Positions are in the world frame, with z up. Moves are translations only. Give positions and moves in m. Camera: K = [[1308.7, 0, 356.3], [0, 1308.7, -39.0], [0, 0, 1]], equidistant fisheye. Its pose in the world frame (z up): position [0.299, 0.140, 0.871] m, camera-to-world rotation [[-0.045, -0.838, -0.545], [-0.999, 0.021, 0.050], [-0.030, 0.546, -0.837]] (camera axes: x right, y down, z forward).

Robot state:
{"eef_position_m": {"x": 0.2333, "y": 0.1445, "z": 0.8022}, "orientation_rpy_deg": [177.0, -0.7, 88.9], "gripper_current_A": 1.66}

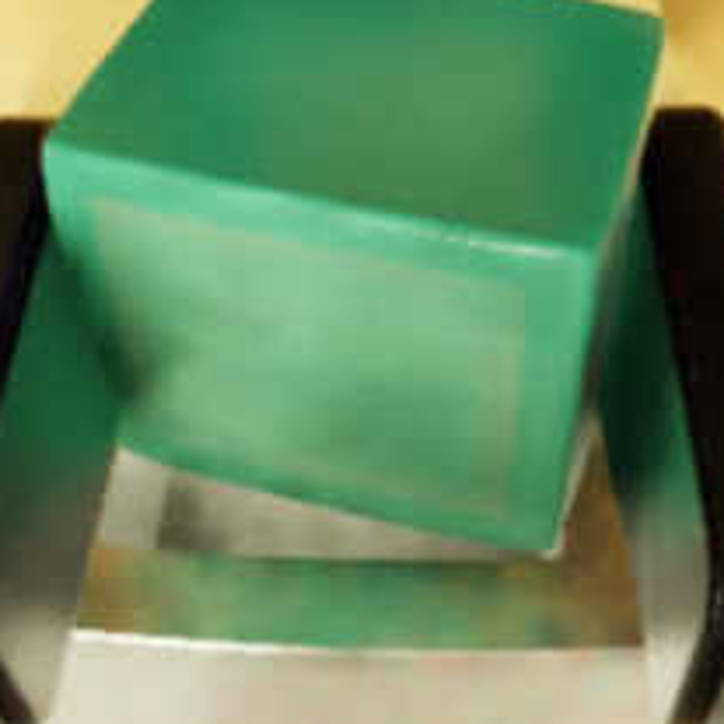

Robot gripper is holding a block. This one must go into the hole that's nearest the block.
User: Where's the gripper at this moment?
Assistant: {"x": 0.2333, "y": 0.1445, "z": 0.8022}

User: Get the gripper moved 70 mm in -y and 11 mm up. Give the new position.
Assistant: {"x": 0.2333, "y": 0.0745, "z": 0.8132}
